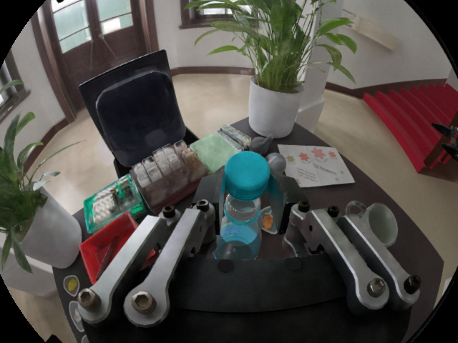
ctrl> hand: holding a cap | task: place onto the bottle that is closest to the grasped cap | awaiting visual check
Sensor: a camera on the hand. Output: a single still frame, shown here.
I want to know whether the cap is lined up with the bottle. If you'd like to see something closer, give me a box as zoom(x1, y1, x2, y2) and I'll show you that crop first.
zoom(200, 140, 300, 240)
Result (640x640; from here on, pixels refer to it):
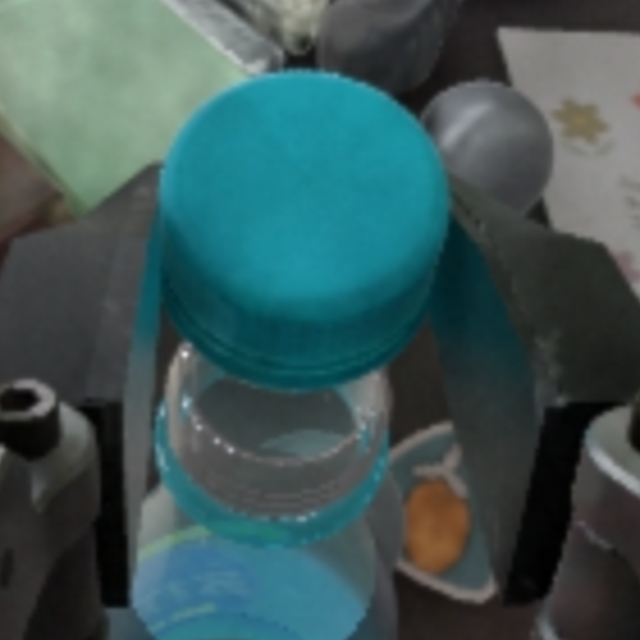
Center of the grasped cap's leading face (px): [295, 260]
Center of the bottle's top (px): [282, 376]
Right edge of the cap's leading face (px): [435, 280]
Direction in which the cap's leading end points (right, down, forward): [0.02, 0.50, 0.86]
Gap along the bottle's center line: 7 mm
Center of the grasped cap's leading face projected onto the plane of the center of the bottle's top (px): [290, 296]
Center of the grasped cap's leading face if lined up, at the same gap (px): [287, 342]

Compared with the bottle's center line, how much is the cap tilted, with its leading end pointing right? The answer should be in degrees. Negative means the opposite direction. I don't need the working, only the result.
0

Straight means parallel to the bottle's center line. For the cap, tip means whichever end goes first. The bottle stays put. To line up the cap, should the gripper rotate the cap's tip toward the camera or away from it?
Rotate the tip 9° toward the camera.

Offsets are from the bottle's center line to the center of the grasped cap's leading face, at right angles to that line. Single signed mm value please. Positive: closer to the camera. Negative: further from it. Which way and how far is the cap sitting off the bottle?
-11

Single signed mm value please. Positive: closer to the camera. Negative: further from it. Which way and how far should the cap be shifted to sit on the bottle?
11
